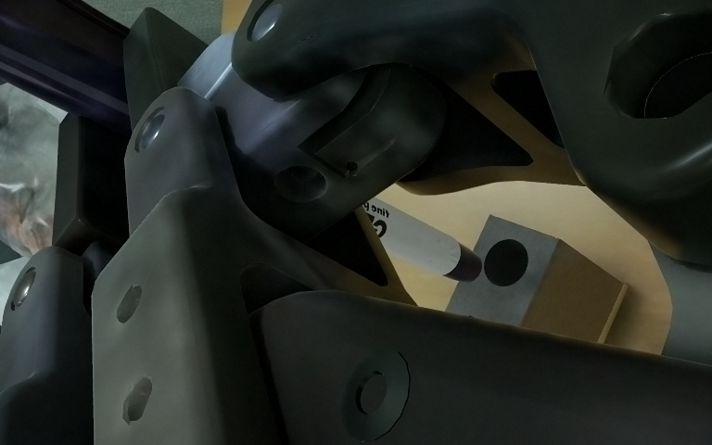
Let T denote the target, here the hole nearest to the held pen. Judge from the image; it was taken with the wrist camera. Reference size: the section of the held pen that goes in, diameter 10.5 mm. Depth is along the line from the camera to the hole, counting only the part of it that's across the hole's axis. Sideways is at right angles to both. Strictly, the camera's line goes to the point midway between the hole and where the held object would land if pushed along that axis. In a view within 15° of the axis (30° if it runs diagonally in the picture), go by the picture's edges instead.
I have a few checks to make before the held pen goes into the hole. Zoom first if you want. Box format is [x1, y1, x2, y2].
[370, 170, 580, 380]
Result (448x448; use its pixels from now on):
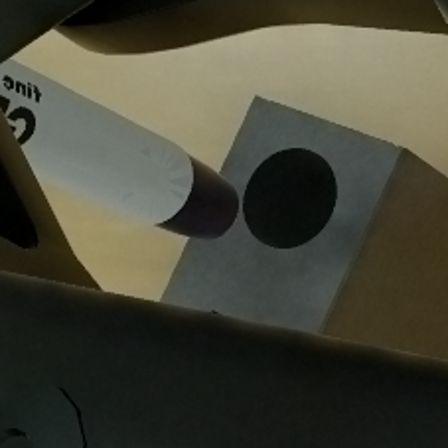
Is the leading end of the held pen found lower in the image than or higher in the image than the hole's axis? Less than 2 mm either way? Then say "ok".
Lower
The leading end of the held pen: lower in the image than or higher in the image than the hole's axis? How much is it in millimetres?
Lower, 6.1 mm
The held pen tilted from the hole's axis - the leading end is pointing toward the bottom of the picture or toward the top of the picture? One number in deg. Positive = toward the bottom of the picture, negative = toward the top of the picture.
-1
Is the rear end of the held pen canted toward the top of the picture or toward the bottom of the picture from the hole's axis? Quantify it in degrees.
Down, 1 degree
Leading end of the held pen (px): (218, 212)
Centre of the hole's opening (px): (289, 197)
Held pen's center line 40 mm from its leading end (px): (25, 118)
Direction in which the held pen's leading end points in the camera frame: [0.63, 0.30, 0.71]
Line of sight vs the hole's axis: 33 degrees
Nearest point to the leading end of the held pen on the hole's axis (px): (227, 162)
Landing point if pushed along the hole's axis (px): (280, 245)
